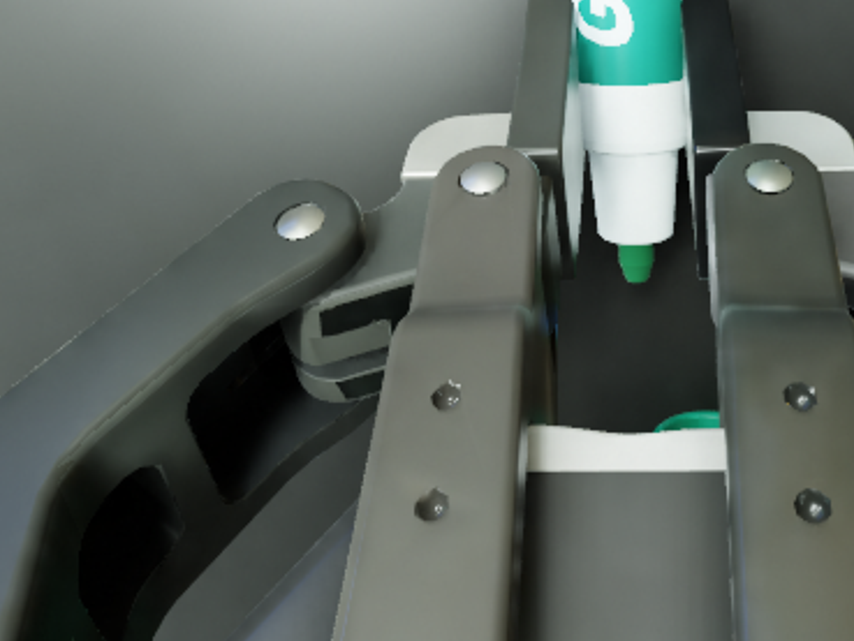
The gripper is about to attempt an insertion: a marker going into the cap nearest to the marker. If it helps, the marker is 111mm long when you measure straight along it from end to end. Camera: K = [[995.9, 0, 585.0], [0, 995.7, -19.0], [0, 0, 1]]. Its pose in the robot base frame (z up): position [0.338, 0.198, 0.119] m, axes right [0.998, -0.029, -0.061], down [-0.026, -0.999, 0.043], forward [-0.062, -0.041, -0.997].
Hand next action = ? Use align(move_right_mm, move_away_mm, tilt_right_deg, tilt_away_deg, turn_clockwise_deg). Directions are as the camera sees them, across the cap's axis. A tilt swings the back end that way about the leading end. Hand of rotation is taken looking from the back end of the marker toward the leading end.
align(9.1, 2.5, -1, 1, 0)
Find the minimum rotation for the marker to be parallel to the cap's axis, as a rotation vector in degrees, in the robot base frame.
[-1, 0, 1]
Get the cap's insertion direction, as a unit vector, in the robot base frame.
[0.02, -1.00, 0.00]
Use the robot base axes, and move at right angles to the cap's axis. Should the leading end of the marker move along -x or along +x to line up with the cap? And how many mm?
9 mm +x
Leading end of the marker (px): (637,280)
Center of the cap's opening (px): (705,435)
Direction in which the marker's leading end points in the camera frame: [0.03, 1.00, 0.06]
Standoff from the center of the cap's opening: 25 mm
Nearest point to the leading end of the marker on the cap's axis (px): (697,273)
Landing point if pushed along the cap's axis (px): (645,444)
